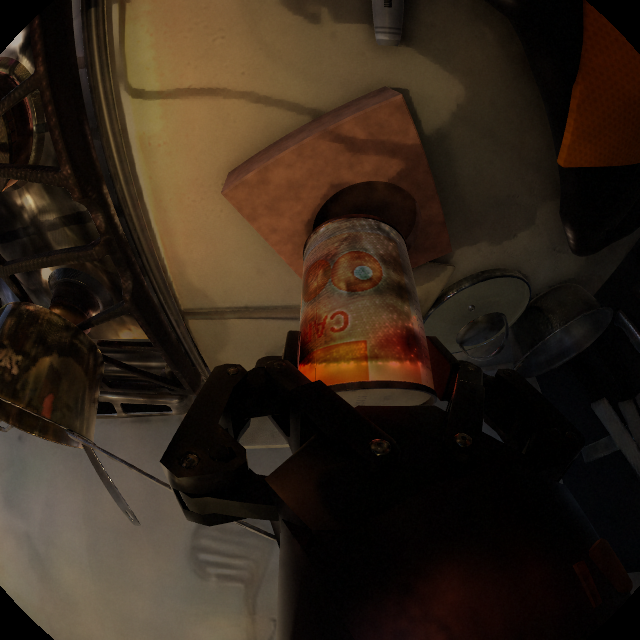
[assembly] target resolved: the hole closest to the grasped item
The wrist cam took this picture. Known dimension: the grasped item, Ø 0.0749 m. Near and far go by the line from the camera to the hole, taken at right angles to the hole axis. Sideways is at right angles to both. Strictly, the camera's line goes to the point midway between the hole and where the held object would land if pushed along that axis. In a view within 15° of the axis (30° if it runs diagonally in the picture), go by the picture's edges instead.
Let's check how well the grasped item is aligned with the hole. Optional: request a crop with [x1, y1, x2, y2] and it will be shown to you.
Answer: [180, 120, 500, 440]
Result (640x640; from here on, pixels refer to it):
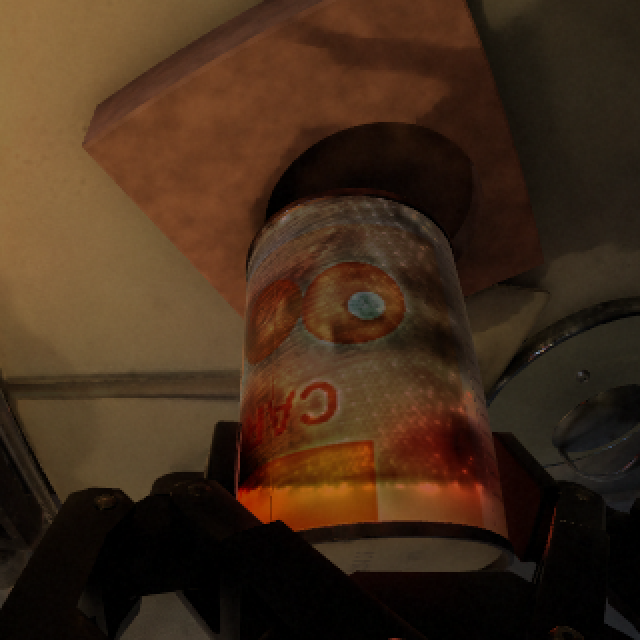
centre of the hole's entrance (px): (377, 222)
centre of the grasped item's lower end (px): (350, 269)
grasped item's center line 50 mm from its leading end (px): (360, 387)
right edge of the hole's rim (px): (482, 190)
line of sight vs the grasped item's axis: 46.0°
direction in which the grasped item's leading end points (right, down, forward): [0.01, -0.85, 0.52]
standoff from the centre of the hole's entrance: 8.1 mm
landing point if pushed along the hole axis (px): (346, 255)

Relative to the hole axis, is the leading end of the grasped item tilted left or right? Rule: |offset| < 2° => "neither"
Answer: right

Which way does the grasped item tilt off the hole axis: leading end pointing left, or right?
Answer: right

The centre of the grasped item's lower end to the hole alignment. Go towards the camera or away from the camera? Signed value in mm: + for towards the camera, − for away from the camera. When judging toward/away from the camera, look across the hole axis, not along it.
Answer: +10.6

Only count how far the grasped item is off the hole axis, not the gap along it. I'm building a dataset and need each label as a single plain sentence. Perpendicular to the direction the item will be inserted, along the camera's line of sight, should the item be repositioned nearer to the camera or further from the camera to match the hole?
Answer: It should be repositioned nearer to the camera.

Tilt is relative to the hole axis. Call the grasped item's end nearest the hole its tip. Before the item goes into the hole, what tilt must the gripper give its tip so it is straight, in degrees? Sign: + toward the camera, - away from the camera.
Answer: -2.5°

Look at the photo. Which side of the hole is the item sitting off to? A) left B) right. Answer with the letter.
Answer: A

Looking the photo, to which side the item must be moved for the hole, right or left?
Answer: Right
